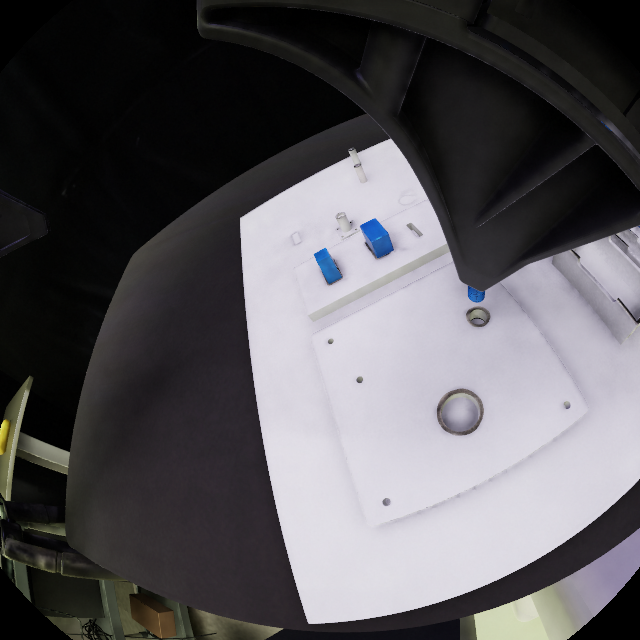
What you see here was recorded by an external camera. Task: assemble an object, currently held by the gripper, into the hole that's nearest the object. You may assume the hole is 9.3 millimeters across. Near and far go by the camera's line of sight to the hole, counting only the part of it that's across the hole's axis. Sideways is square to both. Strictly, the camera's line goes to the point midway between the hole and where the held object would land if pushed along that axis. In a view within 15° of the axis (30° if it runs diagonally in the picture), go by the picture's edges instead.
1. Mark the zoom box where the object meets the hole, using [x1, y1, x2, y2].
[420, 240, 520, 340]
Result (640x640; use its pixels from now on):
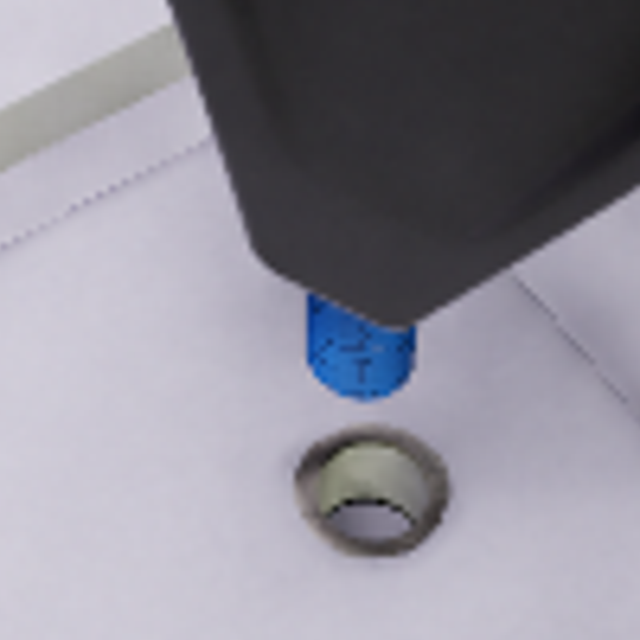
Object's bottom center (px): [360, 357]
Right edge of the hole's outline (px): [429, 494]
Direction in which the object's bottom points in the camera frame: [0.43, 0.52, 0.74]
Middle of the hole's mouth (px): [372, 489]
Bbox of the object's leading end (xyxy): [306, 313, 414, 404]
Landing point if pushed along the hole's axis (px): [353, 479]

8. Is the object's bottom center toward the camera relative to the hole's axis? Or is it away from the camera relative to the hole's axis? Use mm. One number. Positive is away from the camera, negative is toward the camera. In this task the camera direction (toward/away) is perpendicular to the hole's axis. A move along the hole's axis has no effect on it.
0.8
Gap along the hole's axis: 16.3 mm
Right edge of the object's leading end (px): [415, 361]
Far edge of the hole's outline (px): [375, 439]
